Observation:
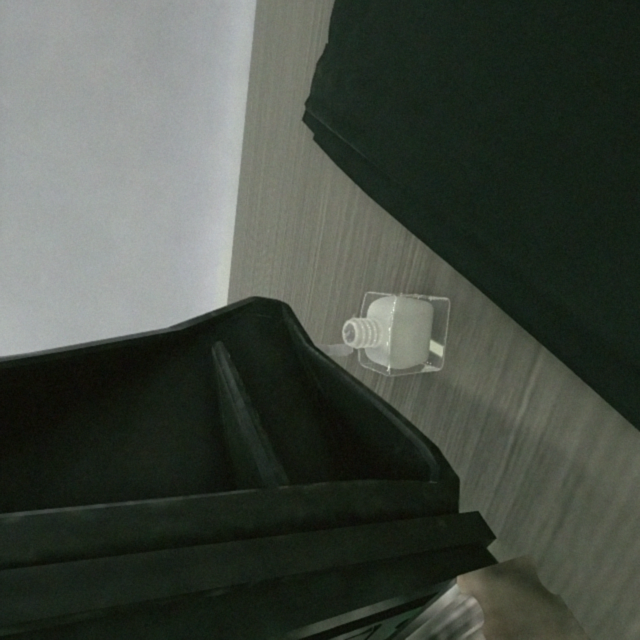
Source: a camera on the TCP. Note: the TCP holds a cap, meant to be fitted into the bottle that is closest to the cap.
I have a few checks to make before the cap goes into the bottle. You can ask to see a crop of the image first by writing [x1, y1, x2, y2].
[290, 290, 390, 390]
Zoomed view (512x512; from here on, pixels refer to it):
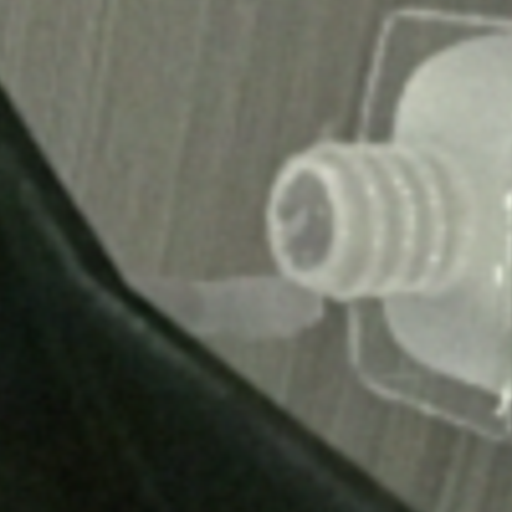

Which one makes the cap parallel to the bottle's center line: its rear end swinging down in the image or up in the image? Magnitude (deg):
Down, 1 degree

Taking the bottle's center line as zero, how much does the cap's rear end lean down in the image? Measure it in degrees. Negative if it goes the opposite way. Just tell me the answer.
-1

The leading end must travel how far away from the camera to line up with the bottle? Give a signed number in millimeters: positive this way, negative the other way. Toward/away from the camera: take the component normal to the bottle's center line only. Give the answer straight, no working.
+1.9
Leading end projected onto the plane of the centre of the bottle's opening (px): x=322, y=304
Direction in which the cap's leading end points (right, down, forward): [0.82, 0.03, 0.57]
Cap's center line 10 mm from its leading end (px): x=203, y=307

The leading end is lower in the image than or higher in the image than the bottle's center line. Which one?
Lower

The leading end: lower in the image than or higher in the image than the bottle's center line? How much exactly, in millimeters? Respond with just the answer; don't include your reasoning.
Lower, 6.2 mm
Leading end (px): x=313, y=304
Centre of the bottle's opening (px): x=303, y=221

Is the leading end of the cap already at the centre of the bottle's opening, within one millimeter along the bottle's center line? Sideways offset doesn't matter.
Yes
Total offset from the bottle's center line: 6.5 mm
